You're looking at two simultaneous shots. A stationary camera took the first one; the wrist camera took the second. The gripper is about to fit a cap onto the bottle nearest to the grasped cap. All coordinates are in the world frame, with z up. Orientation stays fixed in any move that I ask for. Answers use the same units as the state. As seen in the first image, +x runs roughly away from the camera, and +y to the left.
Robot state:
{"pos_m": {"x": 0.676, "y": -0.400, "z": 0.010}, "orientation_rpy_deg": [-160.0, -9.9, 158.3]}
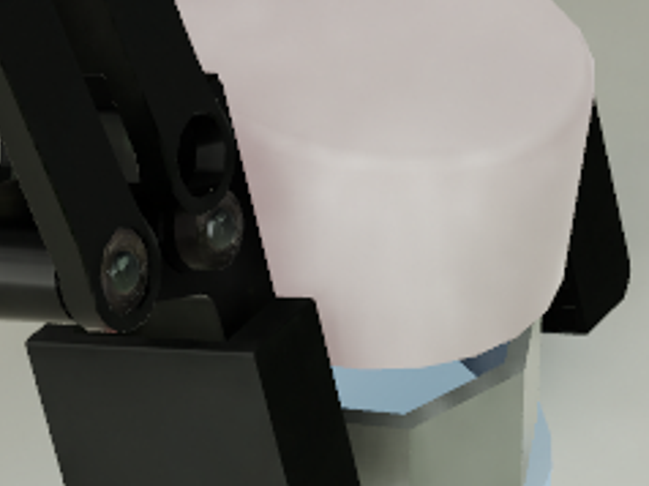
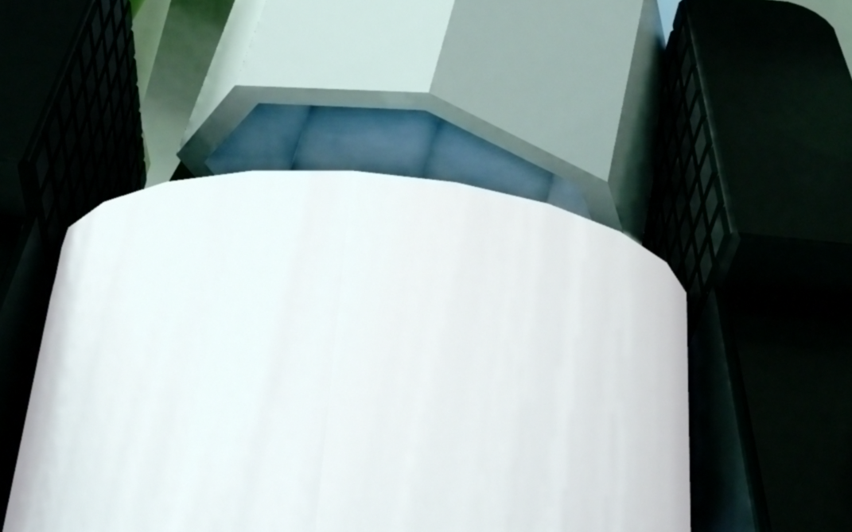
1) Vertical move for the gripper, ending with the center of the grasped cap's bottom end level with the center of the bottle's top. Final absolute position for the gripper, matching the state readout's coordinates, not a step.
{"x": 0.676, "y": -0.400, "z": 0.004}
